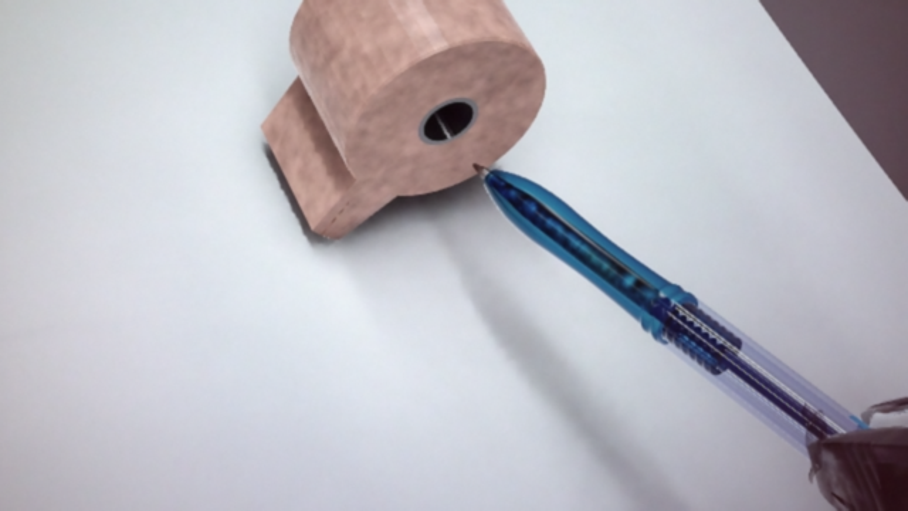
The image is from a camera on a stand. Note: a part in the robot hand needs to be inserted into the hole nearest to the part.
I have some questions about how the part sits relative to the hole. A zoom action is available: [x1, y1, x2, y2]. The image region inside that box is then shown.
[370, 110, 600, 340]
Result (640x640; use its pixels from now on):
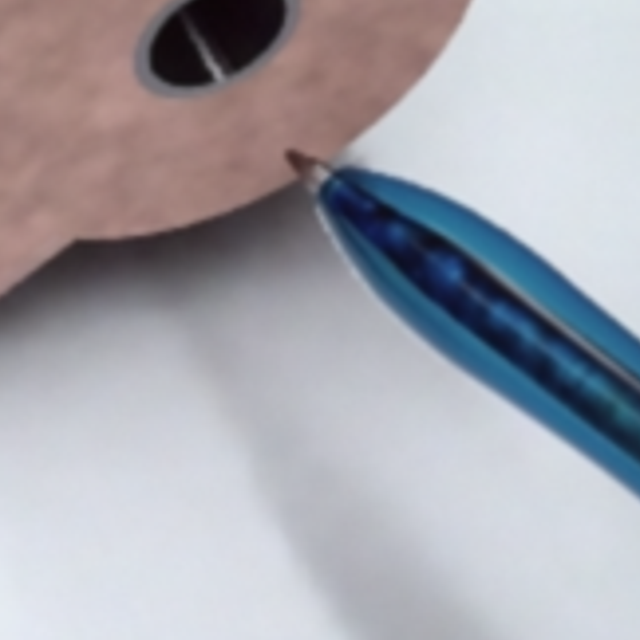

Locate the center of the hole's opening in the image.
[217, 34]

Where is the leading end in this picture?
[286, 152]

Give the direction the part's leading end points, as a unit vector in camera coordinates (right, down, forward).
[-0.64, -0.52, 0.57]

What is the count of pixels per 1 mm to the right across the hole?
14.0

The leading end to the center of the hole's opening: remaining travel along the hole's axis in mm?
11.6 mm

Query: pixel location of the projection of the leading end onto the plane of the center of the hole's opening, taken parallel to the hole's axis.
[218, 36]

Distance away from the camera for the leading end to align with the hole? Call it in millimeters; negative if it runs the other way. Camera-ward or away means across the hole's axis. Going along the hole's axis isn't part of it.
-0.3

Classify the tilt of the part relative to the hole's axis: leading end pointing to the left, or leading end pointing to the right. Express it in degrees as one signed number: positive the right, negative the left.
-18

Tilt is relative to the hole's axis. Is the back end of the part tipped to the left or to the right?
right

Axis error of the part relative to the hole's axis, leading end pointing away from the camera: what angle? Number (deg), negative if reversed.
4
